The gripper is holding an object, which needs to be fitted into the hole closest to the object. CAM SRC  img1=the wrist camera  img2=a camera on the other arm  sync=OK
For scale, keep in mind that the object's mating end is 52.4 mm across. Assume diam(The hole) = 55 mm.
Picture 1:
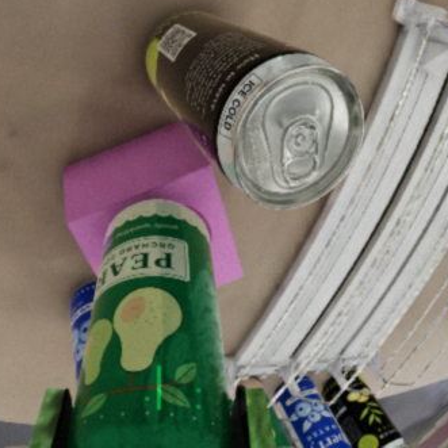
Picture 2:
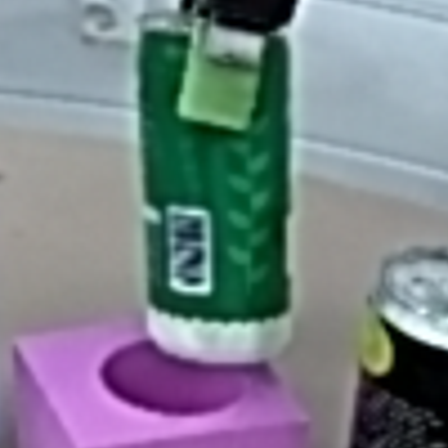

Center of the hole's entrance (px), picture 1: (164, 245)
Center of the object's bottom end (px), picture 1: (157, 236)
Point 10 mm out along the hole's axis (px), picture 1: (169, 256)
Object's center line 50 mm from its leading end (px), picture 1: (155, 308)
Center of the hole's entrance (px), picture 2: (174, 375)
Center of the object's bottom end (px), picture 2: (219, 343)
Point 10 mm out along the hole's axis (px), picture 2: (175, 355)
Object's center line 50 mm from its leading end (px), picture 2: (218, 224)
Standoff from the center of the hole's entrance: 12.0 mm
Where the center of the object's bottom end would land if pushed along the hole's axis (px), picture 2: (218, 368)
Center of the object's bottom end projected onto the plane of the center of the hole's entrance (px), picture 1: (152, 223)
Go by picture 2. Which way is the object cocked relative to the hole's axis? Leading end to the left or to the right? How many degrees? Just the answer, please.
Right, 3°
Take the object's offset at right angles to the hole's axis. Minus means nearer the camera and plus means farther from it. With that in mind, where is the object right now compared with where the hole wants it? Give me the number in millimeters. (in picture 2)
+8.1 mm
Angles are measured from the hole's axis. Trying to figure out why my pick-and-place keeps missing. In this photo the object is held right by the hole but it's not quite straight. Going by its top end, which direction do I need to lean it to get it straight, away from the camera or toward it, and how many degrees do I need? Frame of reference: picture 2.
Toward the camera, 13°
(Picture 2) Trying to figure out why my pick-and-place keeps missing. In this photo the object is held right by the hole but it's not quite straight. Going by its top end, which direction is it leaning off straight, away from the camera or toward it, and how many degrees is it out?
Away from the camera, 13°
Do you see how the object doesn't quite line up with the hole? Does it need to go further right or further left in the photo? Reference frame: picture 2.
It needs to go further left.
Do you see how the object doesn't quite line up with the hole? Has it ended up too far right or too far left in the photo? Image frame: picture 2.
It's ended up too far right.
